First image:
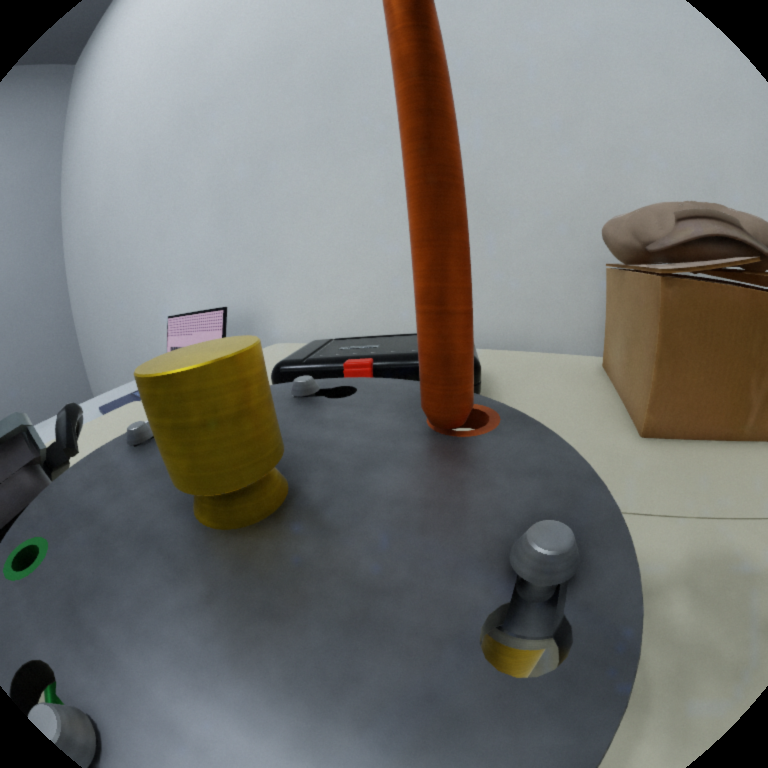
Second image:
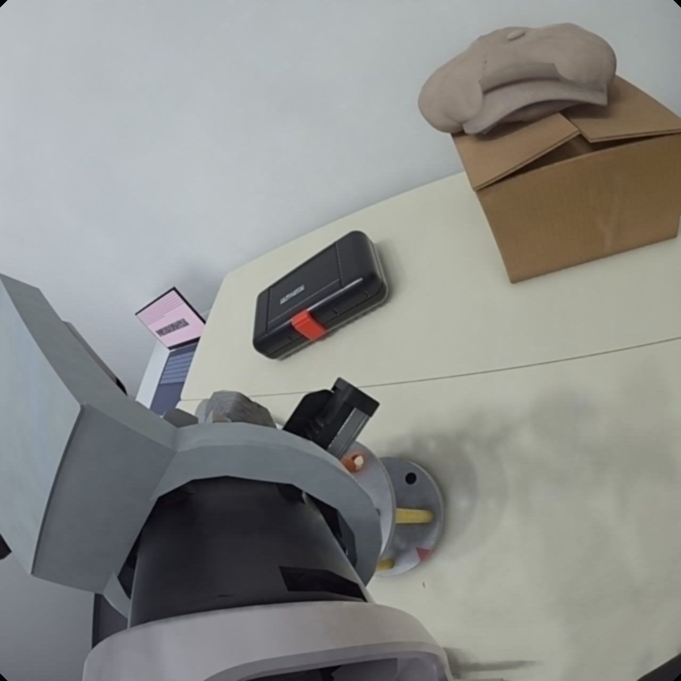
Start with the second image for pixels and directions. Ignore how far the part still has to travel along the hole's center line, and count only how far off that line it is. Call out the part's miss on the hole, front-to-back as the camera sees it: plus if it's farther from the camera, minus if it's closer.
+1.7 mm
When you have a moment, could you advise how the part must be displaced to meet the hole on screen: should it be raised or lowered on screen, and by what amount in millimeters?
Raised, 4.9 mm
